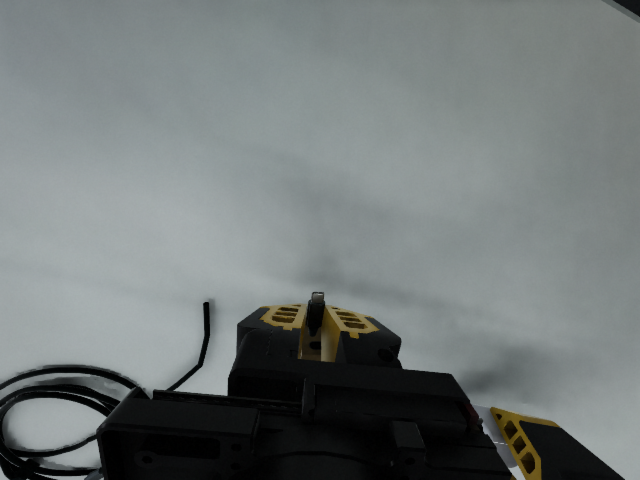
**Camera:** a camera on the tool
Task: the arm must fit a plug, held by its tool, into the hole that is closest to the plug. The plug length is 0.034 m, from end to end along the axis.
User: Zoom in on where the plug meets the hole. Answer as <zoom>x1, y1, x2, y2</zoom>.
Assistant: <zoom>260, 290, 360, 390</zoom>
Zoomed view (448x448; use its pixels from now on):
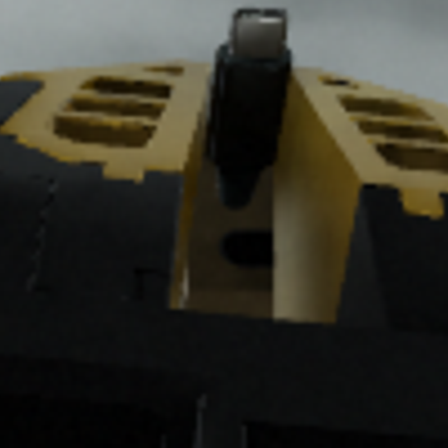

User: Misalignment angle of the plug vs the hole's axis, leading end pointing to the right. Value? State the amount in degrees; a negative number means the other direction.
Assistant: -0.2

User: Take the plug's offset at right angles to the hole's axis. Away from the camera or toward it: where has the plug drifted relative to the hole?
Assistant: Toward it

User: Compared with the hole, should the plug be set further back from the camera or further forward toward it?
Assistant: Further back

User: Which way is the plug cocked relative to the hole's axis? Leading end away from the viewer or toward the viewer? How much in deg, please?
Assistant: away, 1.6°

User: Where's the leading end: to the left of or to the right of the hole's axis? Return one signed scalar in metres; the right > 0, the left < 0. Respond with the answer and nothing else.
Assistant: -0.0052

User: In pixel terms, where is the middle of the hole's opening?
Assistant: (260, 248)

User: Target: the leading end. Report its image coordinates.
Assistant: (234, 199)

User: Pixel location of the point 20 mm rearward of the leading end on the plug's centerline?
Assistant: (249, 93)

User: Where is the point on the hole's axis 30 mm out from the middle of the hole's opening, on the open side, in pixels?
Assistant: (284, 94)

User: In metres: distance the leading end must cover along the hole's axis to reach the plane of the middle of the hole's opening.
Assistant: 0.0125 m

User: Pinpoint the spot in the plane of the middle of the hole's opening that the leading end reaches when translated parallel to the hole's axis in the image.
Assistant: (226, 262)

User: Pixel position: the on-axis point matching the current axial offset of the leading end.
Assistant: (270, 186)

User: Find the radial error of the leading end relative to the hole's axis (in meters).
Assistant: 0.0066 m
